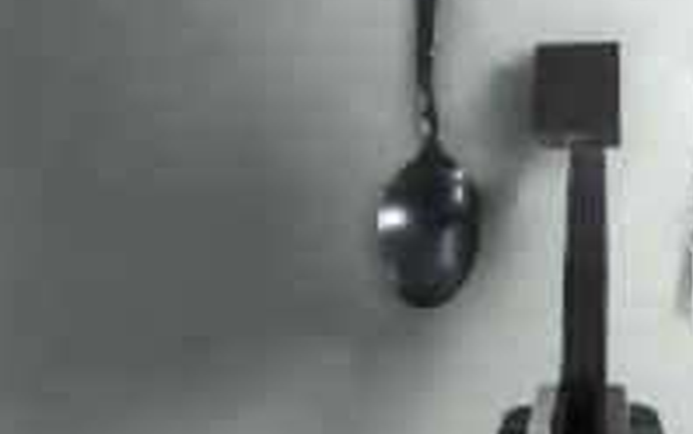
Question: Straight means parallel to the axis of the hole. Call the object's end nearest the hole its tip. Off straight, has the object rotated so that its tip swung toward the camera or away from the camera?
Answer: Away from the camera
